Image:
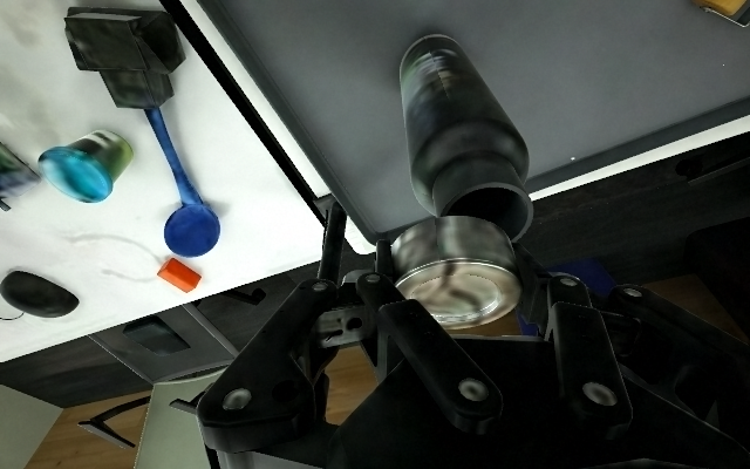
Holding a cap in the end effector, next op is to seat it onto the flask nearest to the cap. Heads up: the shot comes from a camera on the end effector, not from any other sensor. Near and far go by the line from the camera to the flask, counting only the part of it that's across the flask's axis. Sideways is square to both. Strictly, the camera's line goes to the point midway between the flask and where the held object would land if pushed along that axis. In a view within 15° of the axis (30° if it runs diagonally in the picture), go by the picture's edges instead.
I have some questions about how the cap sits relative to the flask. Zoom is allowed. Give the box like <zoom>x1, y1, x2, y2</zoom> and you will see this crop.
<zoom>310, 70, 630, 390</zoom>
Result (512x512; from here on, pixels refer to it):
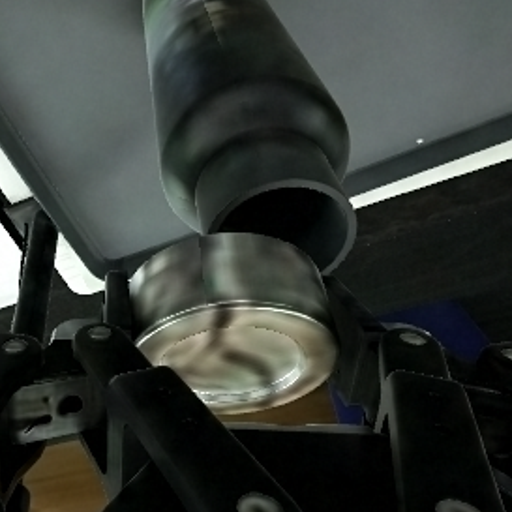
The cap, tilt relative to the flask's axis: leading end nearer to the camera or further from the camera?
nearer
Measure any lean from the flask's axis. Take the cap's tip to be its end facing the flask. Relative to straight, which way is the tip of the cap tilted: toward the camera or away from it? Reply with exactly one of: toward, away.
toward
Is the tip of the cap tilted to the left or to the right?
The tip is tilted to the right.
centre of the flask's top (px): (279, 242)
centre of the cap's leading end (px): (220, 298)
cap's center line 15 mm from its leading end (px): (227, 341)
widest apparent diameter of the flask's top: 157 px
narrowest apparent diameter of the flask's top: 111 px
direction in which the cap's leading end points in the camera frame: [0.03, -0.75, 0.66]
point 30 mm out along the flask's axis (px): (303, 309)
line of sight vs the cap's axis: 53°
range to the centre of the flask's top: 18.5 cm
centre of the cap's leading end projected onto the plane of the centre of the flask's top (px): (209, 245)
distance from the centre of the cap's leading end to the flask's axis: 22.4 mm
